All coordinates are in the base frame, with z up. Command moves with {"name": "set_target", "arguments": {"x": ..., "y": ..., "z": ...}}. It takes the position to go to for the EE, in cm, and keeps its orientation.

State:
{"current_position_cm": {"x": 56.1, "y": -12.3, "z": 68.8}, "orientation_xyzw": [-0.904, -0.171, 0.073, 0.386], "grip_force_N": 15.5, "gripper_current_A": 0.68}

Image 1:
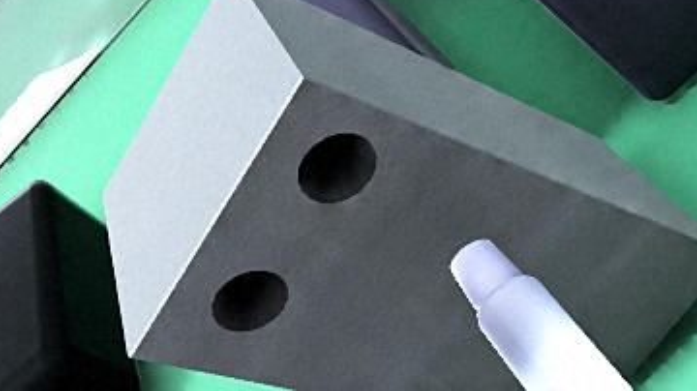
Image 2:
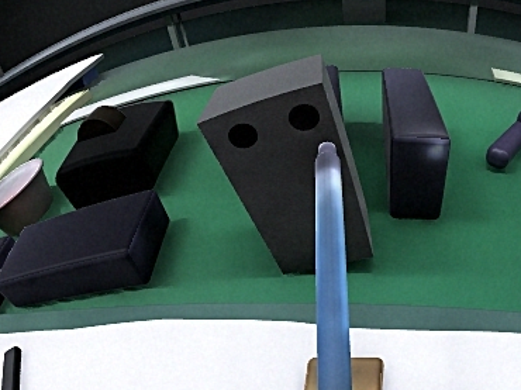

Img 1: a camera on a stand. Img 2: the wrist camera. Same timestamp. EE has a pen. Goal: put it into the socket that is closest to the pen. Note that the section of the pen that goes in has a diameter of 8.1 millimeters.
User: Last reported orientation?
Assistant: [-0.904, -0.171, 0.073, 0.386]
